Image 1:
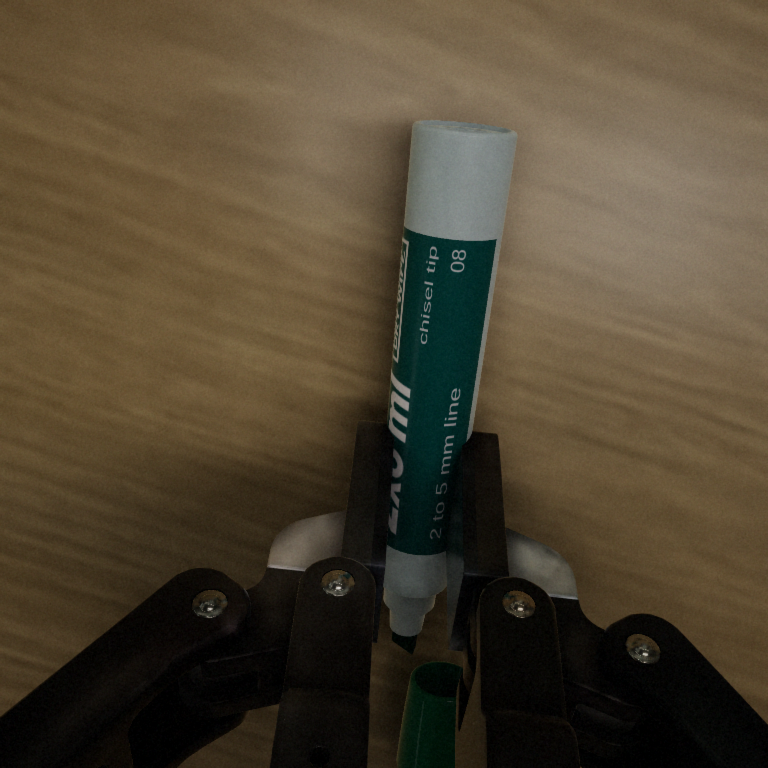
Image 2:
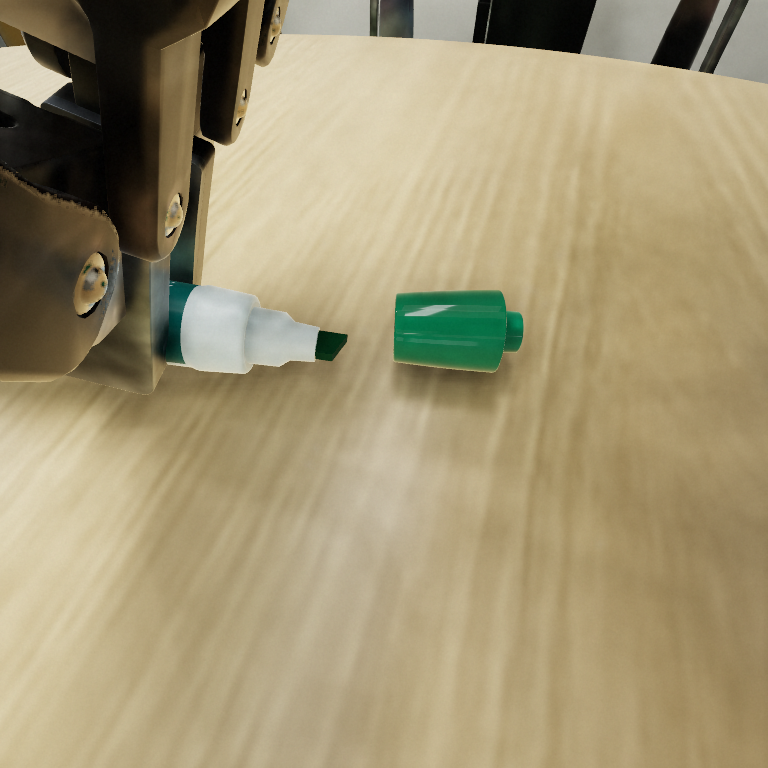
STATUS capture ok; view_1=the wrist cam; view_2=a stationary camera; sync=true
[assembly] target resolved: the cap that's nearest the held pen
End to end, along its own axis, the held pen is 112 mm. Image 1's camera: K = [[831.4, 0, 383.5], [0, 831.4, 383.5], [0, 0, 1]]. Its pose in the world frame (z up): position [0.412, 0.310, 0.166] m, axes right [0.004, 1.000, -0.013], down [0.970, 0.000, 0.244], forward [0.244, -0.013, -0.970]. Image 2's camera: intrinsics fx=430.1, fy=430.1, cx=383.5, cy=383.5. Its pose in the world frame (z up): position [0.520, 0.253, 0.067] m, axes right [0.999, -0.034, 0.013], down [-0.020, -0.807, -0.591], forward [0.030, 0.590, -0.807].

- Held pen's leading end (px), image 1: (407, 648)
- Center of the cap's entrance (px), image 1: (443, 679)
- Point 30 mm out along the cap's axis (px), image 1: (455, 560)
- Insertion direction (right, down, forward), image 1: [-0.07, 0.97, 0.24]
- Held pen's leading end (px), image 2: (346, 344)
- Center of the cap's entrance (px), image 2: (394, 327)
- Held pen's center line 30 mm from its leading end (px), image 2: (199, 322)
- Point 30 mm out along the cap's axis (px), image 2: (263, 323)
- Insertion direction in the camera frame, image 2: [1.00, 0.04, -0.02]
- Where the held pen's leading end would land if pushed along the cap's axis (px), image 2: (393, 346)
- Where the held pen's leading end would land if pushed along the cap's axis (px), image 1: (404, 687)

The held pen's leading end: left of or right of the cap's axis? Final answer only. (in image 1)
Left

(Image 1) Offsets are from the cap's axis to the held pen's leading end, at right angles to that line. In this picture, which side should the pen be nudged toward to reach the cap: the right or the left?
It should be nudged toward the right.

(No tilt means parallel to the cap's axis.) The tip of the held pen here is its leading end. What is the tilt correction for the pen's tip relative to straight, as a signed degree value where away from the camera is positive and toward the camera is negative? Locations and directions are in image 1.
-8°

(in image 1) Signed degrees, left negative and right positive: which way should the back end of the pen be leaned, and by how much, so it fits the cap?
-2°

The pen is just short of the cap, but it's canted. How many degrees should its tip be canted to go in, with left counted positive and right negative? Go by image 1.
-2°

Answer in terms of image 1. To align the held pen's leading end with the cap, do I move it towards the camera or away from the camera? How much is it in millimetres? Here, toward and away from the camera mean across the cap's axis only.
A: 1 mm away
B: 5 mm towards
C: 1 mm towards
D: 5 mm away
D
